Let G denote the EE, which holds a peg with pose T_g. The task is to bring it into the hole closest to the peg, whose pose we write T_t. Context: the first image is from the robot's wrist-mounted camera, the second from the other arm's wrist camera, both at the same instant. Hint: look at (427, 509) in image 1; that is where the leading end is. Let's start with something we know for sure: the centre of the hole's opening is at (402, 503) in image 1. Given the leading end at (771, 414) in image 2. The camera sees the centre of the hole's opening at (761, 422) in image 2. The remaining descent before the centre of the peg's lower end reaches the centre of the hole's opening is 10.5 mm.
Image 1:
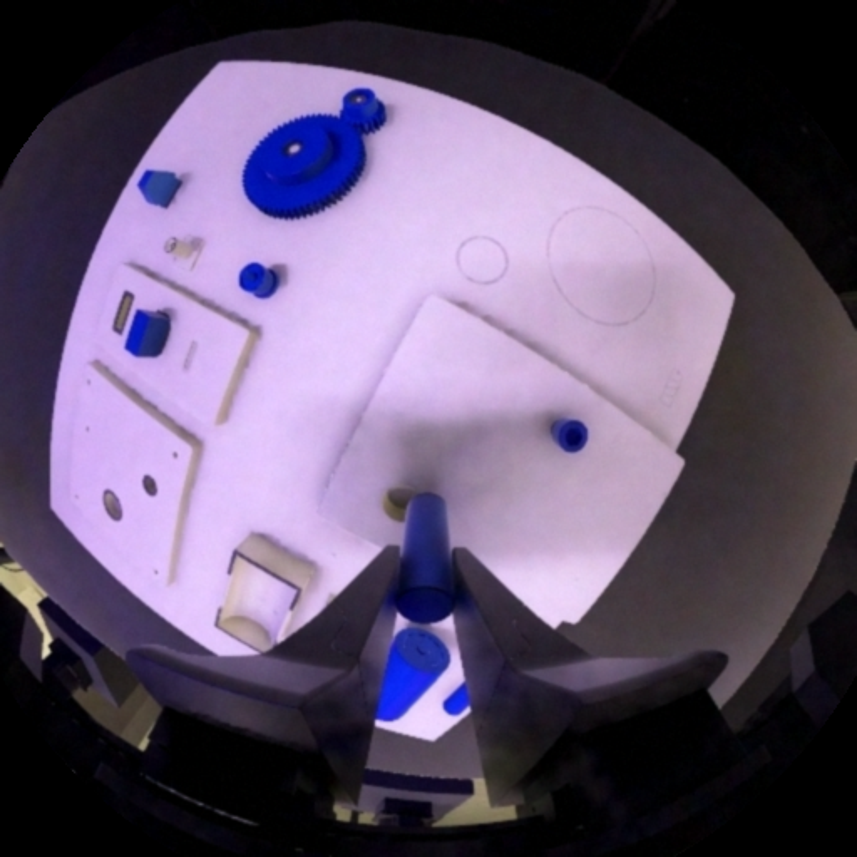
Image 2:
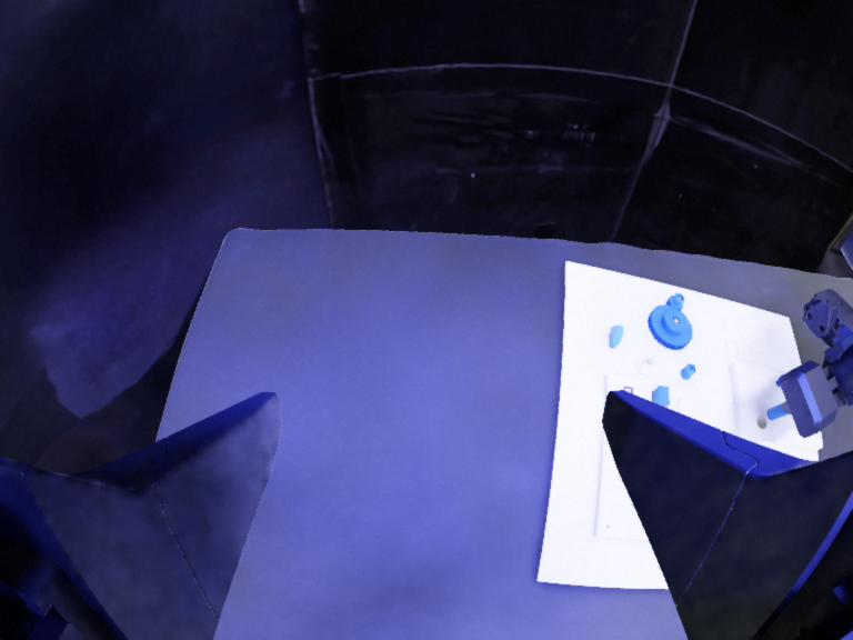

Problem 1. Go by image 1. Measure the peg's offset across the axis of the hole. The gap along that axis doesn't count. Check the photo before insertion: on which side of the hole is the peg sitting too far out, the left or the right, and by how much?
The right, 10 mm
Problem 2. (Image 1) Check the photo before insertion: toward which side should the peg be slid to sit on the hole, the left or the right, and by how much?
The left, 10 mm
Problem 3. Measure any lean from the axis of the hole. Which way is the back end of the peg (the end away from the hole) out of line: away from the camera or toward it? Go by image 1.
Away from the camera
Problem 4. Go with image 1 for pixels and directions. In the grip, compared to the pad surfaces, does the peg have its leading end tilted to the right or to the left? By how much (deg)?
2 degrees right
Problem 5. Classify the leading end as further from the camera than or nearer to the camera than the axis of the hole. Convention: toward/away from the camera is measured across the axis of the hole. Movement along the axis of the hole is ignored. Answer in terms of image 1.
nearer
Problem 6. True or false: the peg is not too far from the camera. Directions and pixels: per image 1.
True
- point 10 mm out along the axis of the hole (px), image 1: (400, 513)
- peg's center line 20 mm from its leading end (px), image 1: (426, 541)
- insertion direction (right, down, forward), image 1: [-0.01, -0.17, 0.99]
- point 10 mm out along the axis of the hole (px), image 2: (766, 419)
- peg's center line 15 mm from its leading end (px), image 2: (779, 411)
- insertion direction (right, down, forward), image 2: [-0.02, 0.56, 0.83]
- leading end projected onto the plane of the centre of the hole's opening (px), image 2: (765, 417)
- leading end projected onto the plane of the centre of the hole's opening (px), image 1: (427, 499)
